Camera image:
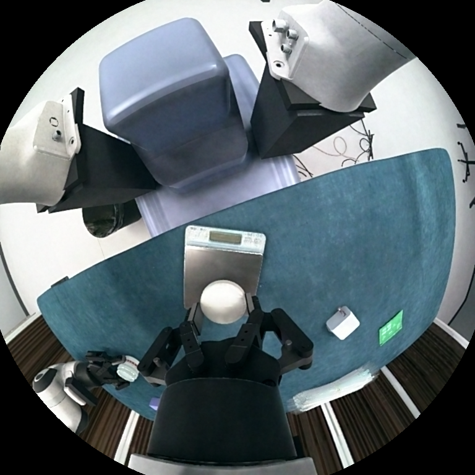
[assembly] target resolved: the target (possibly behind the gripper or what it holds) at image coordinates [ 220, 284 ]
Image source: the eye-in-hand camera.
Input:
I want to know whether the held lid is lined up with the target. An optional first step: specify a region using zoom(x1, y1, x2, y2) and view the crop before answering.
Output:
zoom(170, 230, 320, 380)
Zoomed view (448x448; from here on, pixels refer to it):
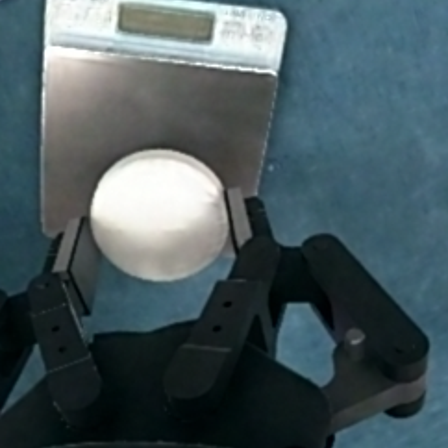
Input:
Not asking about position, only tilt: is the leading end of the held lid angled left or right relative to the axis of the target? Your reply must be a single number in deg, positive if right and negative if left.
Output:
2.3
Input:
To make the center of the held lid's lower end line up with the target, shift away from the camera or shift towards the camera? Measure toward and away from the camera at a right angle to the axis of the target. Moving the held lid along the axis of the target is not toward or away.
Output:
Towards
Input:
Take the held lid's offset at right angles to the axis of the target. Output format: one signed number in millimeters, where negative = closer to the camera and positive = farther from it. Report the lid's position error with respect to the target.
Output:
6.6
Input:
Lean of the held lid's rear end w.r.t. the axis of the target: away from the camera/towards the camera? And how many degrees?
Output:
8.6° towards
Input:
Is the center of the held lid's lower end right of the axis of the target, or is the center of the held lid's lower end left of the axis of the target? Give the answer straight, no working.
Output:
Right
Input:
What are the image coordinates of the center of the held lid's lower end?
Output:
(160, 212)
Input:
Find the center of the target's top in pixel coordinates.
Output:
(150, 163)
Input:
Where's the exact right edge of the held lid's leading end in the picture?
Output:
(228, 218)
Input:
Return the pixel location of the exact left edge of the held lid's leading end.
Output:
(93, 204)
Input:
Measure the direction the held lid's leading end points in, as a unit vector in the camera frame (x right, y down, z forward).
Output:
[-0.01, -0.08, 1.00]
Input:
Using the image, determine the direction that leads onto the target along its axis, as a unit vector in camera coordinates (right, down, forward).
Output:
[-0.03, -0.23, 0.97]
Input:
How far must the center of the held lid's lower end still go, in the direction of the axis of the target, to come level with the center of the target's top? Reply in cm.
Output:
2.90 cm
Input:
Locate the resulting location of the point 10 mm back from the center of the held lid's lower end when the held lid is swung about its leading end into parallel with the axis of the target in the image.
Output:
(159, 226)
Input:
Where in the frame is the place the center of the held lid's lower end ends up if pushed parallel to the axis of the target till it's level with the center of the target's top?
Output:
(163, 177)
